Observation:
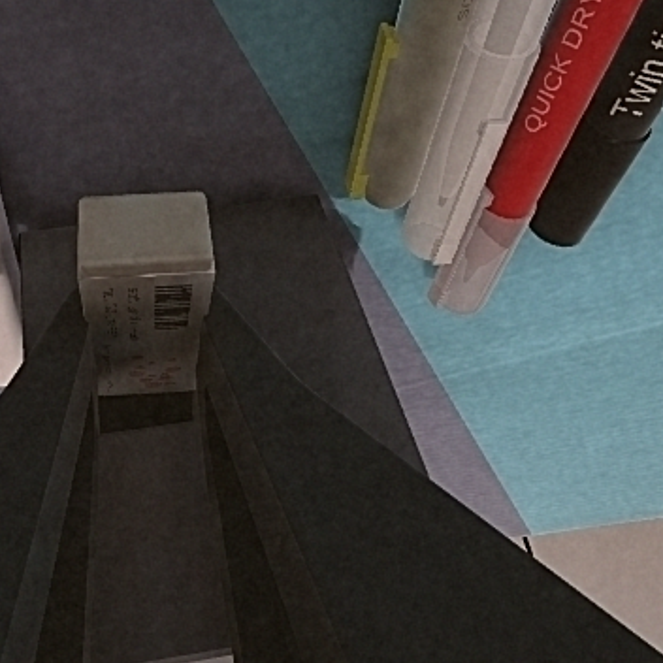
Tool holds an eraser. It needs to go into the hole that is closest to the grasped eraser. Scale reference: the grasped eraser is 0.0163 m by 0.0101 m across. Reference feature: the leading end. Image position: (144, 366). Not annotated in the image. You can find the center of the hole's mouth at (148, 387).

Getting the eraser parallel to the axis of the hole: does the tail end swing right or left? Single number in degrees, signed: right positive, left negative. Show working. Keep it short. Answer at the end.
Leading end at (144, 366)
50 mm back along its center line: (144, 230)
If it were straight, that would be at (137, 184)
The difference has a component of 5.0 px right
At about 8.2 px/mm, that's 5.0 / 8.2 = 0.6 mm
Its tail end leans asin(0.6 / 50) = 1° that way, so its leading end points left
Answer: -1
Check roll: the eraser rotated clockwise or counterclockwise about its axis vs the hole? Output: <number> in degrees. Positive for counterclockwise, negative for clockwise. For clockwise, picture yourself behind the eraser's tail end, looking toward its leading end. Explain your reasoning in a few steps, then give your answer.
Across its leading end, its midline runs from (98, 368) to (189, 364)
Matched to the hole, that would run from (99, 373) to (189, 360)
So it's rolled about 5° clockwise
Answer: -5
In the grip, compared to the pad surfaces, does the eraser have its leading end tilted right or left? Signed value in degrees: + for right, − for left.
0
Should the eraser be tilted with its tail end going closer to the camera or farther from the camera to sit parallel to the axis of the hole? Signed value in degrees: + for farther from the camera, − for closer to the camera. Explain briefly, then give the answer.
If it were straight, the eraser would be seen about 25° from end-on
It's seen about 18° from end-on
Its tail end leans 25 - 18 = 7° closer to the camera, so its leading end points farther from the camera
Answer: 7
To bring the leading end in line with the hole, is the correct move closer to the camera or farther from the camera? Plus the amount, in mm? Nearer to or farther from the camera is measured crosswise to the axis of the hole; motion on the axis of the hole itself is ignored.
closer, 2.1 mm
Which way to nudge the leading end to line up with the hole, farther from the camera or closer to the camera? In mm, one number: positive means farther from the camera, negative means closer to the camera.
-2.1
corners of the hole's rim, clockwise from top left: (88, 358), (196, 343), (212, 417), (96, 435)
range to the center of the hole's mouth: 14.0 cm
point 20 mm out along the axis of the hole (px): (146, 330)
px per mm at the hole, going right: 5.8
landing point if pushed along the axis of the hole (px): (144, 375)
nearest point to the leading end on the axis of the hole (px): (148, 378)
